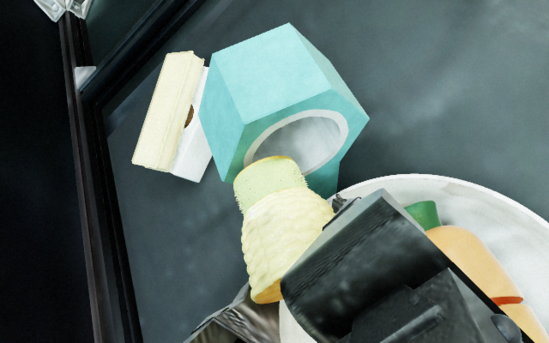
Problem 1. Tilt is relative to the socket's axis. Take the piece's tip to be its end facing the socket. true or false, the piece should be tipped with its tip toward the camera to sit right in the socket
false

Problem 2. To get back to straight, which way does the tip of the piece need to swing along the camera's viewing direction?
Away from the camera

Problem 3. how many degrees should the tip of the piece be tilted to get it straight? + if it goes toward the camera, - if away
-3°

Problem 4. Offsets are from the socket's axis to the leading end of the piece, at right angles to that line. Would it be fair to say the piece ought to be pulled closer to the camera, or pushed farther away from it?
pulled

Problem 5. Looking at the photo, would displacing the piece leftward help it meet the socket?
No

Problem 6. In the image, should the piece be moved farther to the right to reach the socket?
Yes
